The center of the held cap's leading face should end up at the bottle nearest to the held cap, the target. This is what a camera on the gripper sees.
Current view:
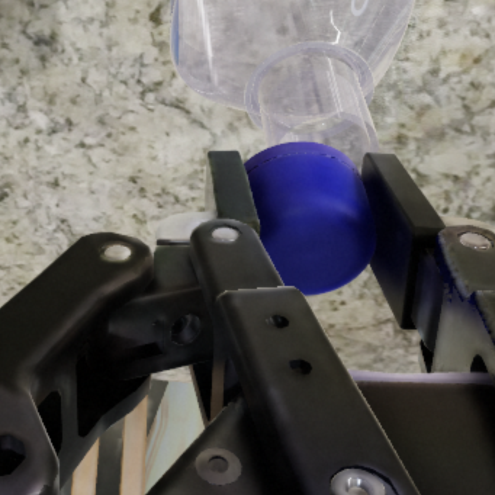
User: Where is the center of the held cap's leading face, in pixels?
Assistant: (294, 192)

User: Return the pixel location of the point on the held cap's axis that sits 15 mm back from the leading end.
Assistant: (305, 239)

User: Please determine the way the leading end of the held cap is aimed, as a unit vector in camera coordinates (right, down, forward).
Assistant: [0.02, -0.56, 0.83]

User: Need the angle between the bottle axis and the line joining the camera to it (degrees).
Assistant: 45

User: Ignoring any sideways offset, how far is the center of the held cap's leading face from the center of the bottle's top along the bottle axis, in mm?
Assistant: 5.2 mm

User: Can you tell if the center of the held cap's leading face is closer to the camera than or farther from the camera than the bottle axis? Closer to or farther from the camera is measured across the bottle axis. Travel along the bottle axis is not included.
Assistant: Farther

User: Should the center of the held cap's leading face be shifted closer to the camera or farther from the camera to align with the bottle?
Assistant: Closer

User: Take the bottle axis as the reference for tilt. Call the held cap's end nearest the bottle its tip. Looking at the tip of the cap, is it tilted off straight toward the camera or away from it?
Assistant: Away

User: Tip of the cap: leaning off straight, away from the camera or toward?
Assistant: Away

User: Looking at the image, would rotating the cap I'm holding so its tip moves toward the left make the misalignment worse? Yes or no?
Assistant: Yes

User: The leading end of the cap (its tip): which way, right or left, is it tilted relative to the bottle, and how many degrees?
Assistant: Left, 2°
